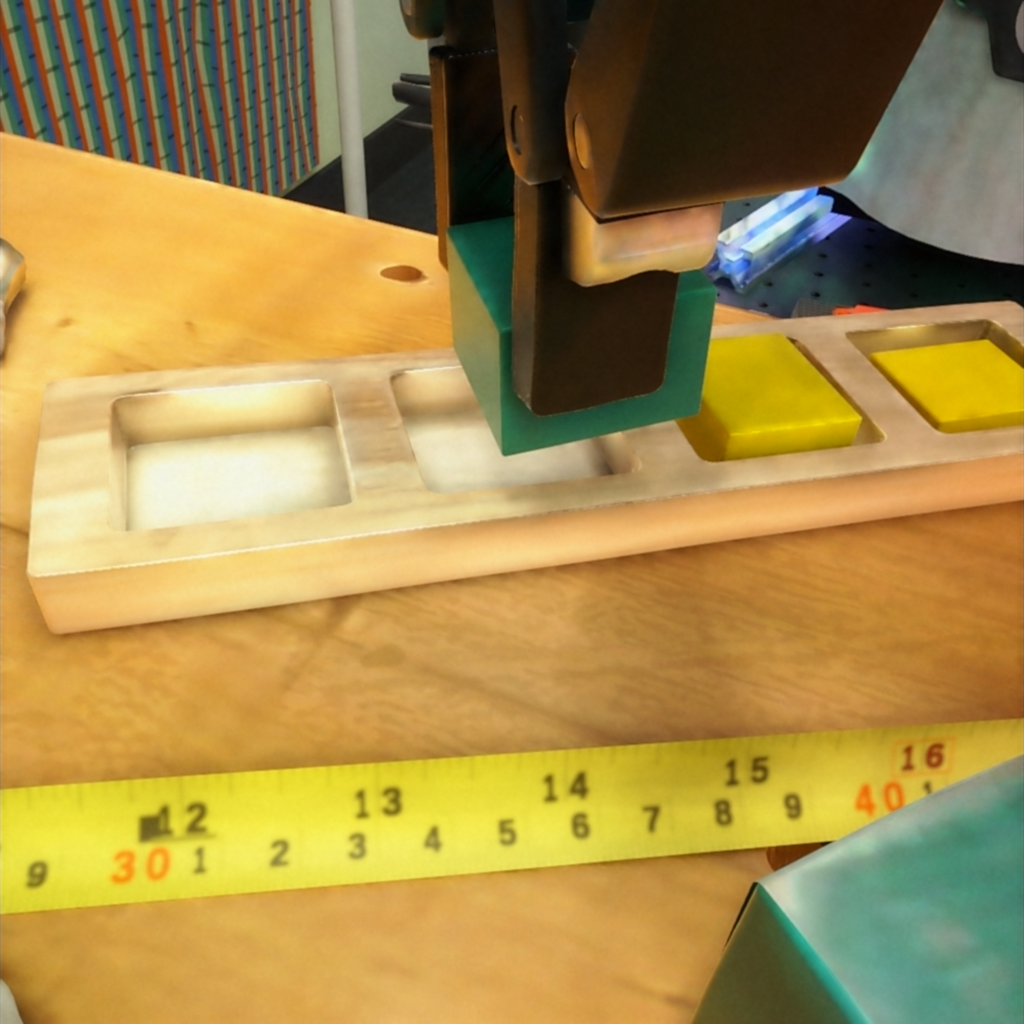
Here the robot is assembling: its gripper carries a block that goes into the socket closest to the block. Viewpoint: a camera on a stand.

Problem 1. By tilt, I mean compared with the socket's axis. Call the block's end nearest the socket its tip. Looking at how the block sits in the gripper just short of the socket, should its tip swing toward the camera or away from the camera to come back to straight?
Its tip should swing 4° toward the camera.

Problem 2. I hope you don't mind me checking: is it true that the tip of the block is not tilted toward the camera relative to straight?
Yes

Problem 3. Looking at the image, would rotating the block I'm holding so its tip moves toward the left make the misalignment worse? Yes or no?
No

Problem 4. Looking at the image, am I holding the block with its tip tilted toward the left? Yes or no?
No

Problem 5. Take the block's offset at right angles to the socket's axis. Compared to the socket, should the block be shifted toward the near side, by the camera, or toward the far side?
Toward the far side, 7 mm.

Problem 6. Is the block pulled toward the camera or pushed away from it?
pulled

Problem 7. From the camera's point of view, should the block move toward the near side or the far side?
Toward the far side.

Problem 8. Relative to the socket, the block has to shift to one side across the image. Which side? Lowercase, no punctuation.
left
